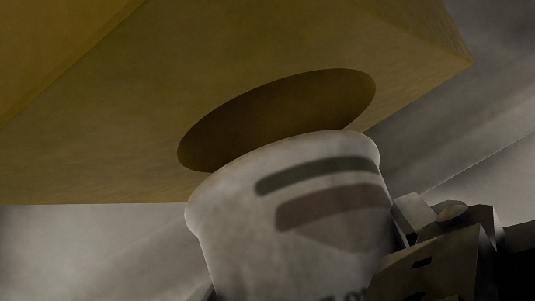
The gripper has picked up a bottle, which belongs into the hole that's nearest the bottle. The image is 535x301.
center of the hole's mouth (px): (280, 125)
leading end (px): (282, 182)
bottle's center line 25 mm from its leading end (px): (323, 293)
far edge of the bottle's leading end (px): (295, 211)
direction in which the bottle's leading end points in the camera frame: [-0.36, -0.81, 0.47]
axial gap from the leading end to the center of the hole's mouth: 10.9 mm
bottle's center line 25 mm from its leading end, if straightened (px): (324, 295)
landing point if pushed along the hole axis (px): (266, 137)
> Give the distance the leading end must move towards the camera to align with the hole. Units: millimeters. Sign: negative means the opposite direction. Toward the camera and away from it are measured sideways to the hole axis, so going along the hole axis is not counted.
4.3
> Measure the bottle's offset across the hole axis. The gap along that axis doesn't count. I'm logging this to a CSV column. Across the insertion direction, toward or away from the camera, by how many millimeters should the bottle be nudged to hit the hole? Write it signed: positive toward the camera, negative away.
4.3
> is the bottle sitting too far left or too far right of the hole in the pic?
too far left
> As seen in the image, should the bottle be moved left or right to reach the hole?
Right
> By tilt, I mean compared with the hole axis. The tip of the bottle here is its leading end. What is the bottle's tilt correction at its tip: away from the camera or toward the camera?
The tip needs 5° toward the camera.
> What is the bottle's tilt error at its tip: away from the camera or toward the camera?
The tip is off by 5° away from the camera.
